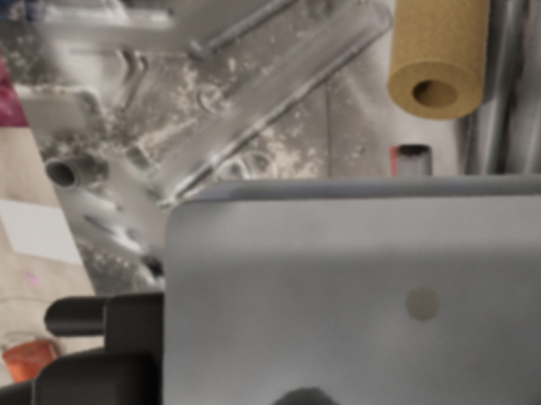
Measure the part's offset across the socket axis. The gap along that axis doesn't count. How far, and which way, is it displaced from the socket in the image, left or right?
10.0 mm left

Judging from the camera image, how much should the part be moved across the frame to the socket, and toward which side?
10.0 mm toward the right

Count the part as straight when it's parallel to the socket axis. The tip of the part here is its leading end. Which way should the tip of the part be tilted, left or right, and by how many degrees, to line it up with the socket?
Right, 7 degrees

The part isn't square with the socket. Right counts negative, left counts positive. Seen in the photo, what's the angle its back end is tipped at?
-7°

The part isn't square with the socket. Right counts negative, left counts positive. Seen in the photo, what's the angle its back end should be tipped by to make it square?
7°

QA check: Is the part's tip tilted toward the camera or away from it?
The tip is tilted 14° toward the camera.

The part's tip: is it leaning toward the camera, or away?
toward
